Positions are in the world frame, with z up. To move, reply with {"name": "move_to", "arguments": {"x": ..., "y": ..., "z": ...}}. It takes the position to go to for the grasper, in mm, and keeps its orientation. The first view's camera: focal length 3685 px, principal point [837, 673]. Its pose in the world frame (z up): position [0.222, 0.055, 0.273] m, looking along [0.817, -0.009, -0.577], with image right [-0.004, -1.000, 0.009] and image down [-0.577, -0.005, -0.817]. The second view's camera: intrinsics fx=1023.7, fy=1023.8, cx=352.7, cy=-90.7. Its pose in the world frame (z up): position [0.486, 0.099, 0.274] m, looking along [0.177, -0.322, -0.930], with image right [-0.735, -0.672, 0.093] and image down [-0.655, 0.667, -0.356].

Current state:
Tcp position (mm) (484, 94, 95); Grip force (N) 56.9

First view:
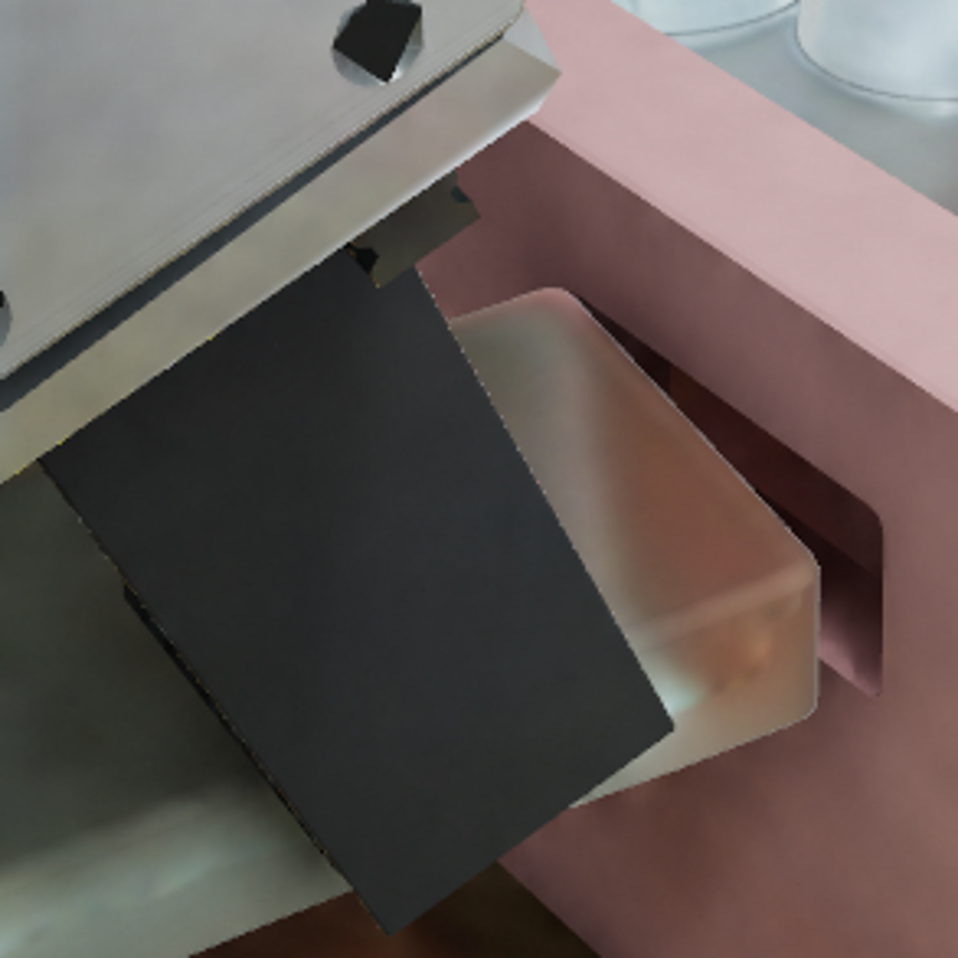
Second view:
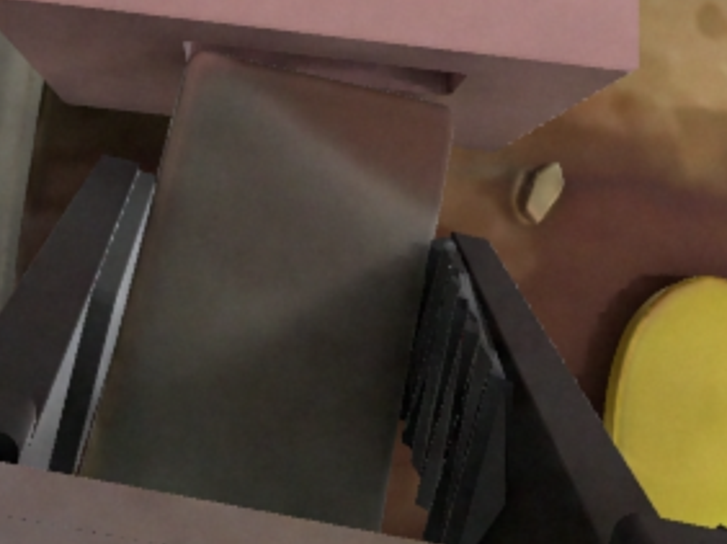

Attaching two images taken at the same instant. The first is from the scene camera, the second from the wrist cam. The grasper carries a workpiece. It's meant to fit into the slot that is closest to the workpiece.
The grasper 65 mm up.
{"name": "move_to", "arguments": {"x": 484, "y": 94, "z": 160}}
